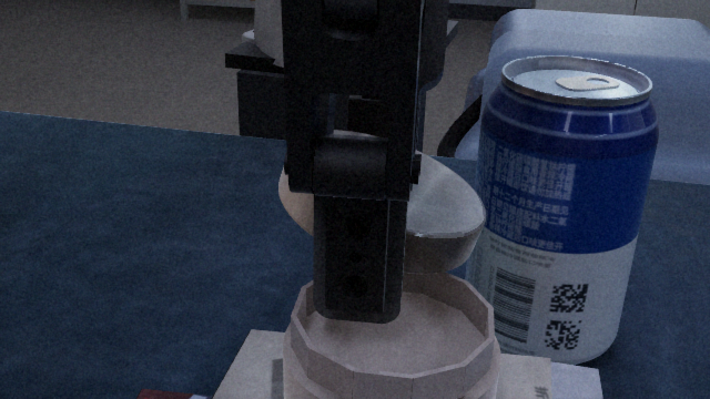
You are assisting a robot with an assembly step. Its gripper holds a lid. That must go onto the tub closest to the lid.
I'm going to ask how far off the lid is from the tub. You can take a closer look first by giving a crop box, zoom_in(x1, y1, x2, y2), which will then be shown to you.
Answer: zoom_in(250, 69, 580, 399)
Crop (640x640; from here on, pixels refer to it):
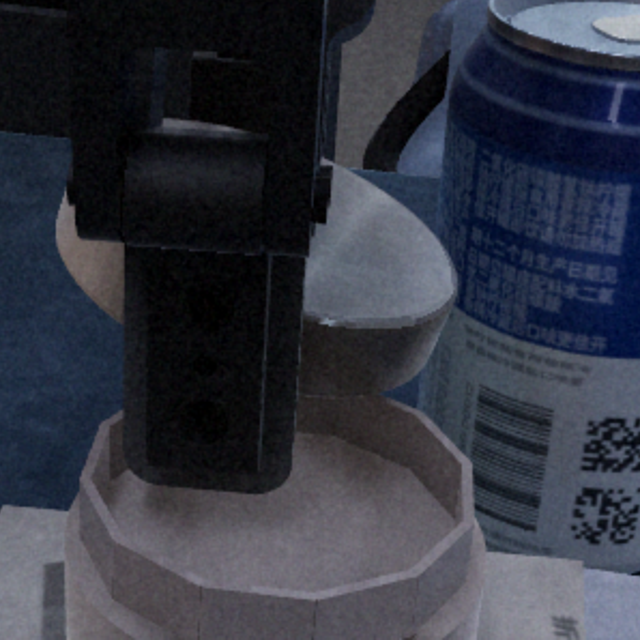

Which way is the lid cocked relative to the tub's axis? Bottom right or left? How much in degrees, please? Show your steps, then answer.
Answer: Bottom at (243,283)
10 mm back along its center line: (265,225)
If it were straight, that would be at (246,222)
The difference has a component of 19.7 px right
At about 6.88 px/mm, that's 19.7 / 6.88 = 2.9 mm
Its tail end leans asin(2.9 / 10) = 17° that way, so its bottom points left
Answer: 17° left

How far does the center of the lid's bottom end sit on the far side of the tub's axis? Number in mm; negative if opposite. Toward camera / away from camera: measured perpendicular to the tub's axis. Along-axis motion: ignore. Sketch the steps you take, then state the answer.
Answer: Bottom at (243,283), tub at (279,469)
Gap along the axis ≈ 10.2 mm
Pushed straight on, it lands at (241,343)
Its miss has a component of 123.2 px away from the camera
Scale that way ≈ 3.73 px/mm
Offset = 123.2 / 3.73 = 33.0 mm
Answer: 33.0

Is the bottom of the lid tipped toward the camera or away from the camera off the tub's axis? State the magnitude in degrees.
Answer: 0°

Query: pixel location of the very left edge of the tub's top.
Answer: (81,459)

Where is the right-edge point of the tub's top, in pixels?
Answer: (479,480)

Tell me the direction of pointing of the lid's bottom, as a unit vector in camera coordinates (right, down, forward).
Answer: [-0.31, 0.85, 0.44]

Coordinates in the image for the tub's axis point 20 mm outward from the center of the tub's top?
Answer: (286,336)
